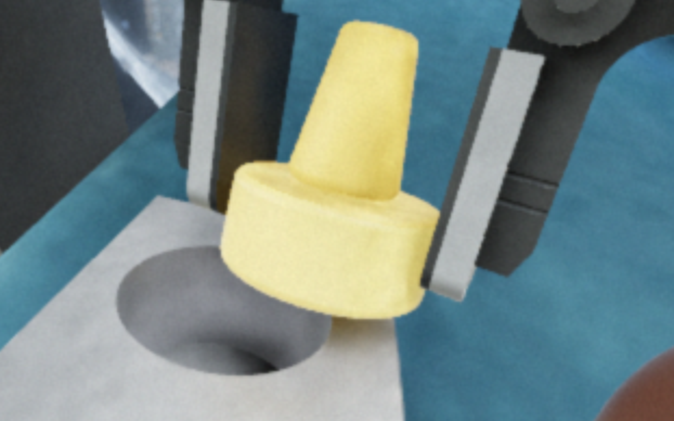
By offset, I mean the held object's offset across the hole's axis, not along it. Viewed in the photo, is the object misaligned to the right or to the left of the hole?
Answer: Right
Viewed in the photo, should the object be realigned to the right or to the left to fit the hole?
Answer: Left
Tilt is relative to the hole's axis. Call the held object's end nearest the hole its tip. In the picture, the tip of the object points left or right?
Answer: left
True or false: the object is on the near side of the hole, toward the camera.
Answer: False
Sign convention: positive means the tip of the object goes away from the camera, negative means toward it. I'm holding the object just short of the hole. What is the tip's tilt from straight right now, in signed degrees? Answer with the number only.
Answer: -10
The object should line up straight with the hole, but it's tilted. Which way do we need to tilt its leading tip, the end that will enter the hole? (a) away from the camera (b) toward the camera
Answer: a
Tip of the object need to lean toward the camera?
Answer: No
